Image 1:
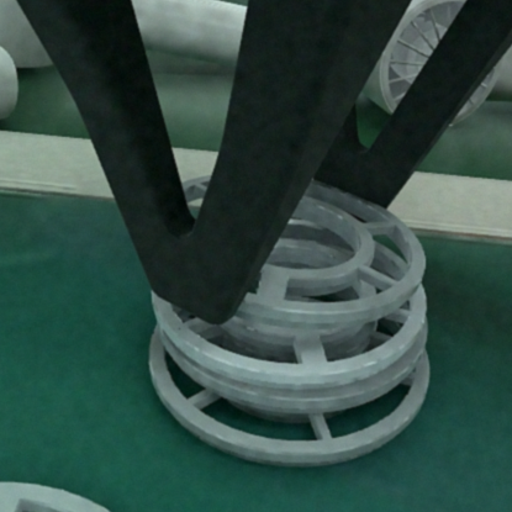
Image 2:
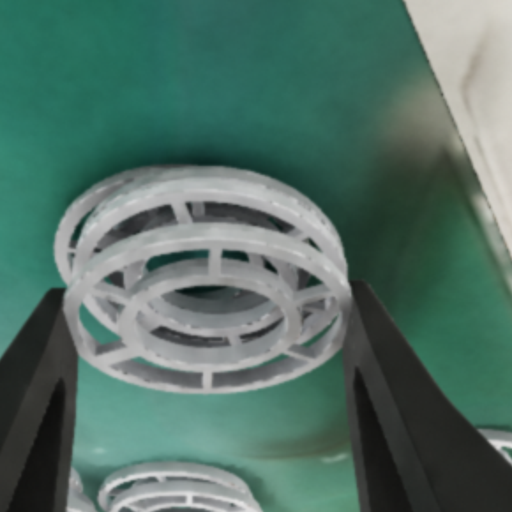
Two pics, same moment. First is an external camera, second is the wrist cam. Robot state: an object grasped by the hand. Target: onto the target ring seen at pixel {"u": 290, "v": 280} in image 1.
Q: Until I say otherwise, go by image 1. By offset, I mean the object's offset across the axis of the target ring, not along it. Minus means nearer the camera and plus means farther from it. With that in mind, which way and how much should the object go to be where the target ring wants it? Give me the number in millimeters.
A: -1.5 mm
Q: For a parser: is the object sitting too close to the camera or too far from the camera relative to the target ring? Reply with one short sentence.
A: It is too far from the camera.
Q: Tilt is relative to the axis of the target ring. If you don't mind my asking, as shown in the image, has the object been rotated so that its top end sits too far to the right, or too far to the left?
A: Its top end sits 5° too far to the right.
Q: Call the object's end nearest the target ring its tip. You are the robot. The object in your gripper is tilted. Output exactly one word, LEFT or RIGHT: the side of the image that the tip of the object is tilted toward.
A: LEFT
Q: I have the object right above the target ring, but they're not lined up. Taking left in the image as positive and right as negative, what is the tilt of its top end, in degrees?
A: -5°
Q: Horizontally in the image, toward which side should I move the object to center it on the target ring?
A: The right.
